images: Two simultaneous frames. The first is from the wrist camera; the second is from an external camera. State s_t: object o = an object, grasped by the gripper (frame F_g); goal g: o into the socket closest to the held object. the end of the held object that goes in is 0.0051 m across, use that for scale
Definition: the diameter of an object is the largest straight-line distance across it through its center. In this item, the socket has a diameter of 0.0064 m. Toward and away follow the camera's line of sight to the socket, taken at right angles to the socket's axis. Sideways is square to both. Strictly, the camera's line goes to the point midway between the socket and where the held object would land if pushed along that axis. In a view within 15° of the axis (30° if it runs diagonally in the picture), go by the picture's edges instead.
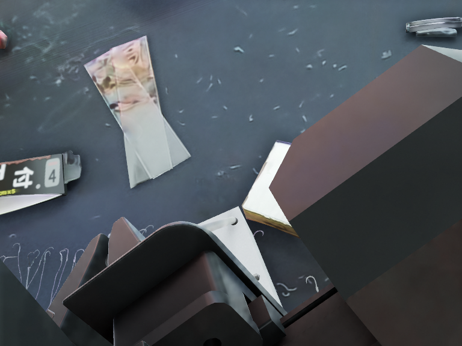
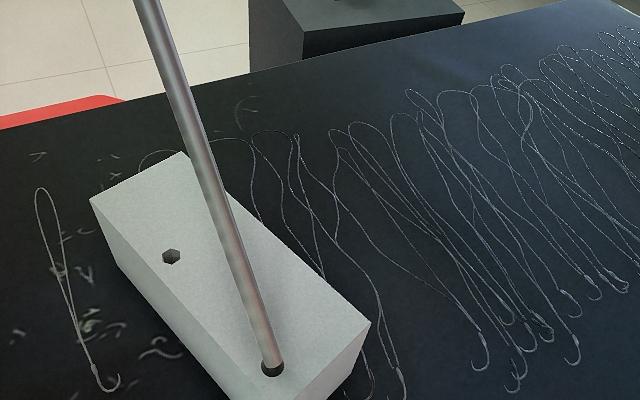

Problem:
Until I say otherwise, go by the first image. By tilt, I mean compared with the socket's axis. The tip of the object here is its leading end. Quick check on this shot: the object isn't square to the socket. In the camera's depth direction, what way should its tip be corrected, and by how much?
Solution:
Toward the camera, 33°

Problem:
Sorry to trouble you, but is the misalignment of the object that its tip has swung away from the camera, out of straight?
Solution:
Yes
